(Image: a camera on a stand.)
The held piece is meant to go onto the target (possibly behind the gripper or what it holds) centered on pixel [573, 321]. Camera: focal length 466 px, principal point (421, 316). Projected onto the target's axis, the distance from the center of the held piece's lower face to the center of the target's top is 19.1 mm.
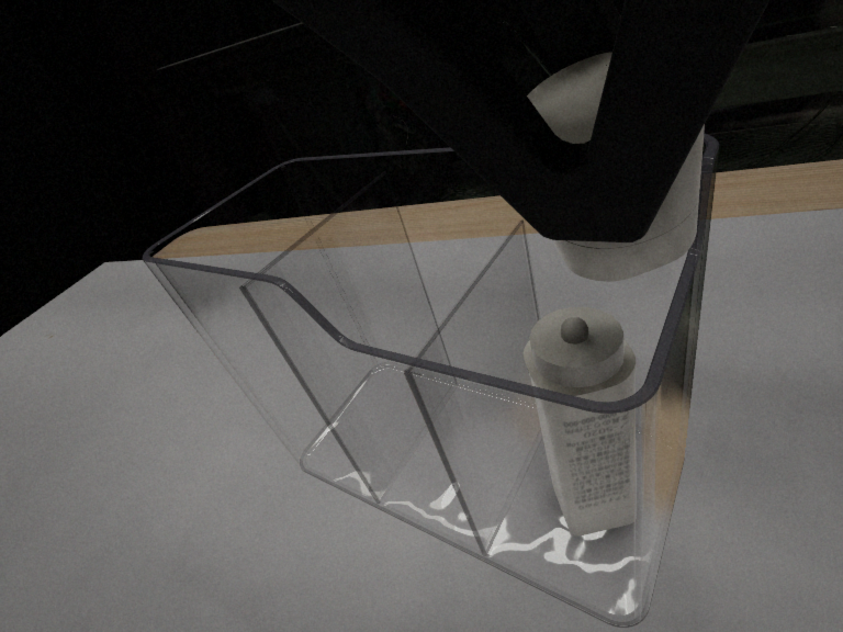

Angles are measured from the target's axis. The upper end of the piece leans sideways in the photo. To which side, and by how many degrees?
Left, 2.9°
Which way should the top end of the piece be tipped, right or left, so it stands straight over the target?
It should be tipped right.
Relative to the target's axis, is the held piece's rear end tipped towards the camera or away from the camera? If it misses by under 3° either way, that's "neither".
towards
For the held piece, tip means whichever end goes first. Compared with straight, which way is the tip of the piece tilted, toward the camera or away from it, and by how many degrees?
Away from the camera, 11.9°
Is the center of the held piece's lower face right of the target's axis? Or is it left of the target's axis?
right
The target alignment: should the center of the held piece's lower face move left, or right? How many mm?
left, 9 mm
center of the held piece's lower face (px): (619, 231)
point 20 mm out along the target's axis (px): (564, 239)
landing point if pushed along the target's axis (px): (621, 312)
